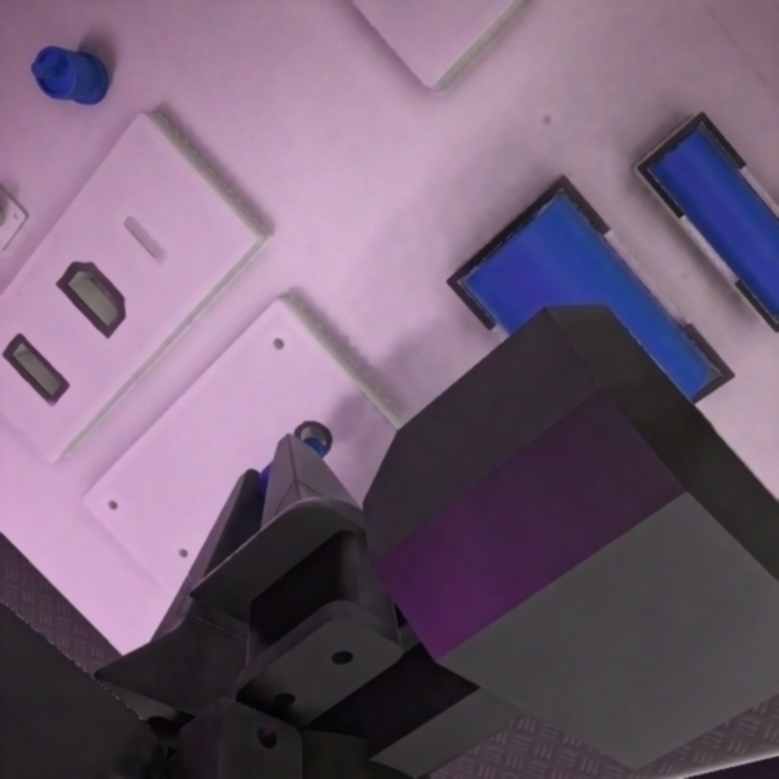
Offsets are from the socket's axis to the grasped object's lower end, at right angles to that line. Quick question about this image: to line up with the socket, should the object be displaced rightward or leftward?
It should be displaced leftward.
